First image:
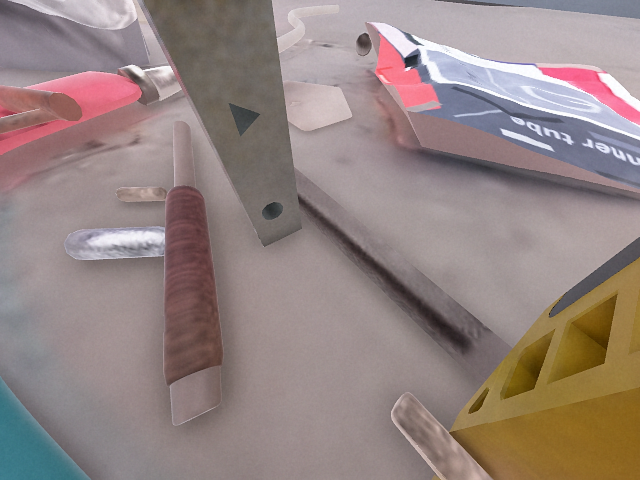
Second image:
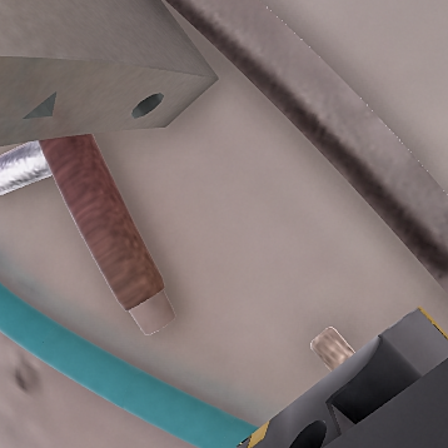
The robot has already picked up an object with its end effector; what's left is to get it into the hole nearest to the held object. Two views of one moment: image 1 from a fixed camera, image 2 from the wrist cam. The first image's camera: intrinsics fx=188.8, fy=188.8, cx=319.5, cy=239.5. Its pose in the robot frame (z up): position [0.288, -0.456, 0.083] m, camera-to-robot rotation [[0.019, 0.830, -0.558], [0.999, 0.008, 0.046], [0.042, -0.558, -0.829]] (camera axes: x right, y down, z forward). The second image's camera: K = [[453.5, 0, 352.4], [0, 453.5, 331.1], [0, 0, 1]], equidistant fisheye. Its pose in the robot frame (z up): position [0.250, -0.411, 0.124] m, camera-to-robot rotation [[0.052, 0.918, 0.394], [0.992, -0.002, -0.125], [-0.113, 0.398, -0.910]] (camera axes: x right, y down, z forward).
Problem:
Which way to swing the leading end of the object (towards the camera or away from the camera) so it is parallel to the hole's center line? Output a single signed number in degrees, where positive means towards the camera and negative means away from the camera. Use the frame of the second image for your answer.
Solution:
14
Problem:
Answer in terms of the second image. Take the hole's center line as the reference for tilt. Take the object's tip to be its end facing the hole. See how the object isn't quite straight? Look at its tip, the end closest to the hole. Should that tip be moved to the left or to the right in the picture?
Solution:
Right
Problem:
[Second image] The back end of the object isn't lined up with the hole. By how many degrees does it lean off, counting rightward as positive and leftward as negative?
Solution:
+4°
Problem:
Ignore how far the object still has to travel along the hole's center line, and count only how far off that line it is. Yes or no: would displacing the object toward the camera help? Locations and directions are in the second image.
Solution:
Yes
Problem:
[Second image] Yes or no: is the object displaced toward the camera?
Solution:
No
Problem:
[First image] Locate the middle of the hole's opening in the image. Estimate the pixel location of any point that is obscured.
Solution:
(272, 211)
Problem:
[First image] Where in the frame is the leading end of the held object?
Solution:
(397, 402)
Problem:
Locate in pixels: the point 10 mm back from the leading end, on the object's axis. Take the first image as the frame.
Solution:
(437, 446)
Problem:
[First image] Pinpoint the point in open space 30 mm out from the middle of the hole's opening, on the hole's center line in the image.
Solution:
(309, 267)
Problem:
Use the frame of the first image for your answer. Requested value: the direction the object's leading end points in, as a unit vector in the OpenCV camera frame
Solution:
[-0.66, -0.52, 0.54]
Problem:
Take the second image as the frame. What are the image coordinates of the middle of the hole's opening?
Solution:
(147, 105)
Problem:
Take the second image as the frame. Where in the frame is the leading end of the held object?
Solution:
(319, 334)
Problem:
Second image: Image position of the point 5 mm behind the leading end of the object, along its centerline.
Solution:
(332, 349)
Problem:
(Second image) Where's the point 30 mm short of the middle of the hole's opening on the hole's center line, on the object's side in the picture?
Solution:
(212, 199)
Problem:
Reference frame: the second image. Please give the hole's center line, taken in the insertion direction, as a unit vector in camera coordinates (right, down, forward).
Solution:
[-0.56, -0.78, -0.27]
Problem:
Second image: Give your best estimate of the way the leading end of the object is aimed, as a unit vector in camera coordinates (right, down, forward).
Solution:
[-0.65, -0.76, -0.04]
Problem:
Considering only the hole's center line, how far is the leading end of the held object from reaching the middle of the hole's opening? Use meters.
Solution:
0.0730 m
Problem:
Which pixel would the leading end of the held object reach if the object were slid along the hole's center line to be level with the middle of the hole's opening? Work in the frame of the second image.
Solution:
(154, 103)
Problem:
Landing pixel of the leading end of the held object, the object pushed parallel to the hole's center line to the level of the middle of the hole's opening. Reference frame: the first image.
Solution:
(275, 214)
